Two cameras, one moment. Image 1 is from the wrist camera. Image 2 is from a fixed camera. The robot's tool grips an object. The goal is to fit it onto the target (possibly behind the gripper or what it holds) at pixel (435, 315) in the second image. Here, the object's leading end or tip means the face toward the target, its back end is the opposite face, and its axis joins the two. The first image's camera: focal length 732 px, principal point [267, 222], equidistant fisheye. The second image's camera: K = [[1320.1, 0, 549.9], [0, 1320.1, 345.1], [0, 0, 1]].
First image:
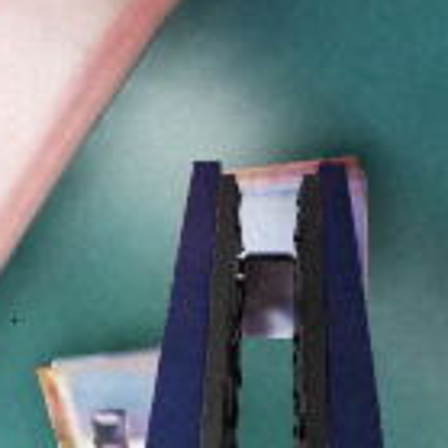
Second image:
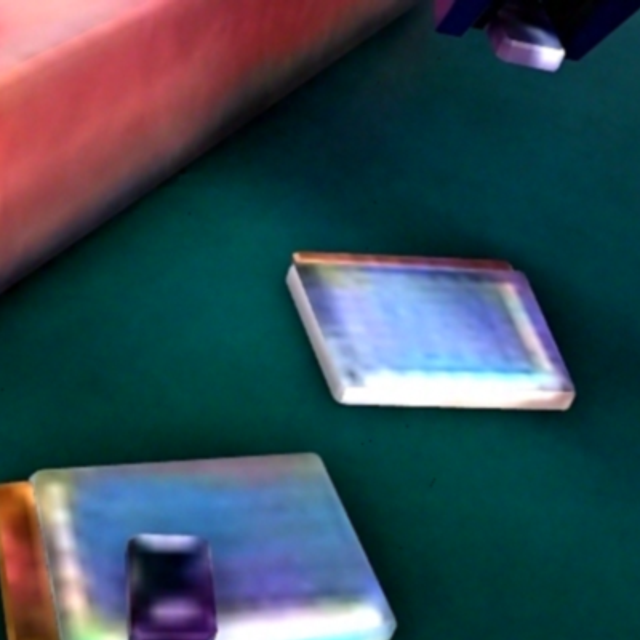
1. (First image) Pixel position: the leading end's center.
[268, 292]
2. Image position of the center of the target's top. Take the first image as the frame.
[279, 236]
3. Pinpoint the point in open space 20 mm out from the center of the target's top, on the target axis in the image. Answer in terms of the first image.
[280, 268]
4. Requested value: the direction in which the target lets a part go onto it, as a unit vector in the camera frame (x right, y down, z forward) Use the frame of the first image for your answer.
[0.01, -0.28, 0.96]
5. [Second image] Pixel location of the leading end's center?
[517, 37]
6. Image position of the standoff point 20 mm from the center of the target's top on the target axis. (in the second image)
[479, 207]
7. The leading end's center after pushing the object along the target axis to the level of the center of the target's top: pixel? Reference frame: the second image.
[416, 293]
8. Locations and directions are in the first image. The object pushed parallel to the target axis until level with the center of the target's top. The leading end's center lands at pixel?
[270, 216]
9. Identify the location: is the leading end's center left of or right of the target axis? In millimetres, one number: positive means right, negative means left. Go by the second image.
-3.7
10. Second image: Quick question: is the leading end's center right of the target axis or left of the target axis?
left
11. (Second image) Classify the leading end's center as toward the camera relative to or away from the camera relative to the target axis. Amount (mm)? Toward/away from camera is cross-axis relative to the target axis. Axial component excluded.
3.3 mm away
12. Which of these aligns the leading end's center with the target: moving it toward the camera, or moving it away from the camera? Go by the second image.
toward
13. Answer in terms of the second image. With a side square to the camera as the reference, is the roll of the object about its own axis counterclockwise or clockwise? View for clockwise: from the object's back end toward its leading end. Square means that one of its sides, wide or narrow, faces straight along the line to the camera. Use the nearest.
counterclockwise
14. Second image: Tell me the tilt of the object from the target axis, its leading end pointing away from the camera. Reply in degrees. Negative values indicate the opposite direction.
0
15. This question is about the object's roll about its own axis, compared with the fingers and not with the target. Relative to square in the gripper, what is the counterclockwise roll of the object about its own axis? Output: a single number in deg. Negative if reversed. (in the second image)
0
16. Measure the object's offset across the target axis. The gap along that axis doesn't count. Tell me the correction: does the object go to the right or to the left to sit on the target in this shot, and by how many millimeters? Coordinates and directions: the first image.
To the right, 1.9 millimeters
